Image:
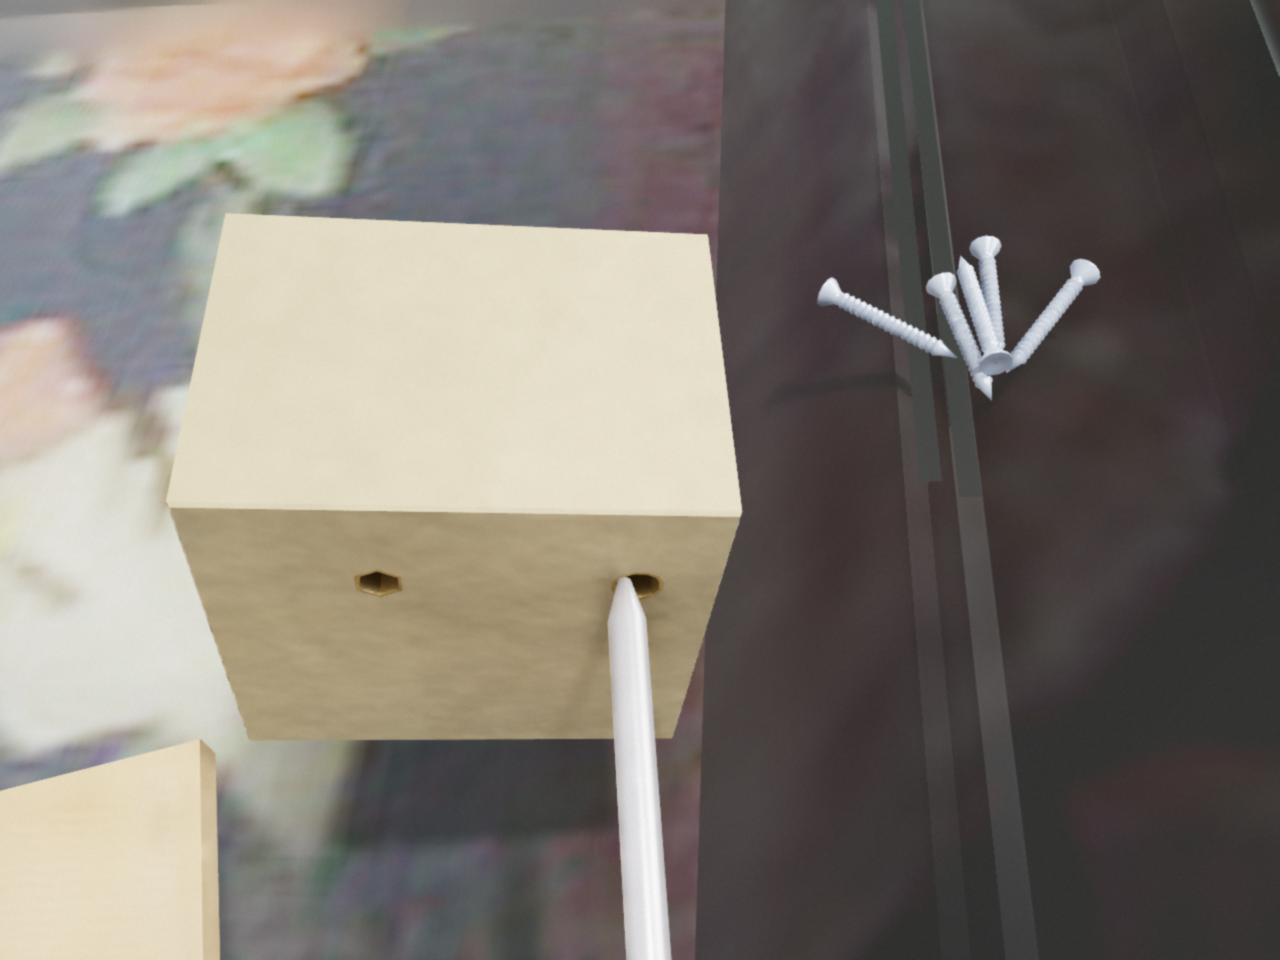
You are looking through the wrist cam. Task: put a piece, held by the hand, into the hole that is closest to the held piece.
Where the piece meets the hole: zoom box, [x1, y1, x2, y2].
[530, 450, 860, 780]
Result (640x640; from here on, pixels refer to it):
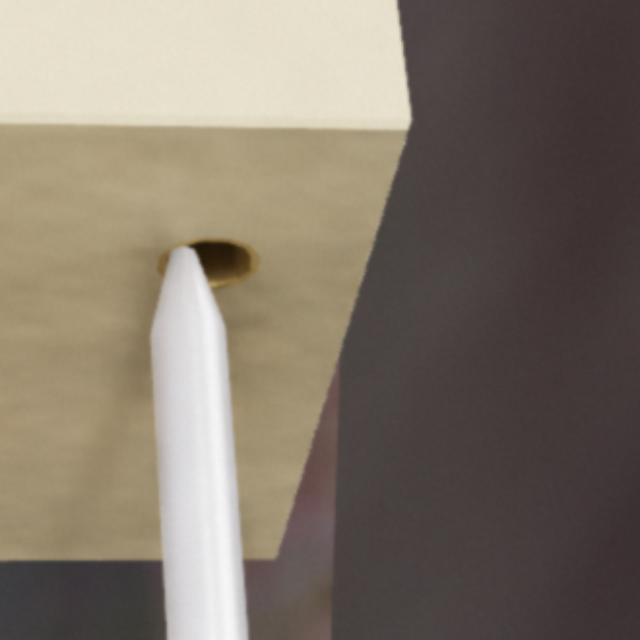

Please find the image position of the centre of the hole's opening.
[208, 264]

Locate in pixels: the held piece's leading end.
[182, 252]

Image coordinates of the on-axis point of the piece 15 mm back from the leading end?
[195, 453]

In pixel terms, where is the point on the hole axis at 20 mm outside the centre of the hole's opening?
[224, 523]

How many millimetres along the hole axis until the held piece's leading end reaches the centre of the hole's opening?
1 mm

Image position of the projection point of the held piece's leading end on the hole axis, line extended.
[209, 274]

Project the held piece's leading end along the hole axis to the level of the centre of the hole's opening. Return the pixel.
[182, 242]

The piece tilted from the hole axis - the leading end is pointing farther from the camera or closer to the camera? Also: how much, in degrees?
4° closer

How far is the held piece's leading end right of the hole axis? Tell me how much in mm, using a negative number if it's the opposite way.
-2

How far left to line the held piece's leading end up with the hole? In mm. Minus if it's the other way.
-2

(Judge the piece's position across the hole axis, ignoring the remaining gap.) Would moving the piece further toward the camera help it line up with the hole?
No

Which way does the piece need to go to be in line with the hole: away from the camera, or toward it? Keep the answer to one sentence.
It needs to go away from the camera.

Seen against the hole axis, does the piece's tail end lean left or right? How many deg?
0°

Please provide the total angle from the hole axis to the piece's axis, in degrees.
4
